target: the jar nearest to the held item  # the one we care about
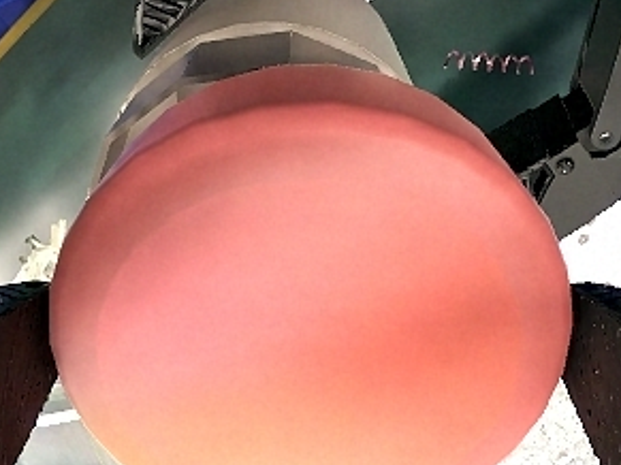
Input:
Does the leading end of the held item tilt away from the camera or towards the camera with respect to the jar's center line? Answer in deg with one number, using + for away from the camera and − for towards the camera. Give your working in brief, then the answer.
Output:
If it were straight, the held item would be seen about 36° from end-on
It's seen about 31° from end-on
Its back end leans 36 - 31 = 5° towards the camera, so its leading end points away from the camera
Answer: 5

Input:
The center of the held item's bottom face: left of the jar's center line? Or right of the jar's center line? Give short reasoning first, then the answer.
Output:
Leading end at (310,282), jar at (264,246)
Gap along the axis ≈ 10.8 mm
Pushed straight on, it lands at (311,249)
Its miss has a component of 46.4 px right
Scale that way ≈ 5.22 px/mm
Offset = 46.4 / 5.22 = 8.9 mm
Answer: Right

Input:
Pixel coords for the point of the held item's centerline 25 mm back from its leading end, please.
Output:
(310,369)

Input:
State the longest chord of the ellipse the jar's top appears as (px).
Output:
369 px

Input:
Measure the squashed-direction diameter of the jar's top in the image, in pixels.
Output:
310 px

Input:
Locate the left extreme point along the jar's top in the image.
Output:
(83,229)

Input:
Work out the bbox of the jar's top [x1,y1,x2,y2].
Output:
[82, 68, 449, 379]

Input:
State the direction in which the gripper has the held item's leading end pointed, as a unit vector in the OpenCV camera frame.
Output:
[0.05, -0.28, 0.96]

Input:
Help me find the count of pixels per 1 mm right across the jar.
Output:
5.2

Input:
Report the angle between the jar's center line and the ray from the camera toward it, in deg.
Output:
33 degrees

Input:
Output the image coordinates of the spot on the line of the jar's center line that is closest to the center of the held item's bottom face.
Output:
(260,278)
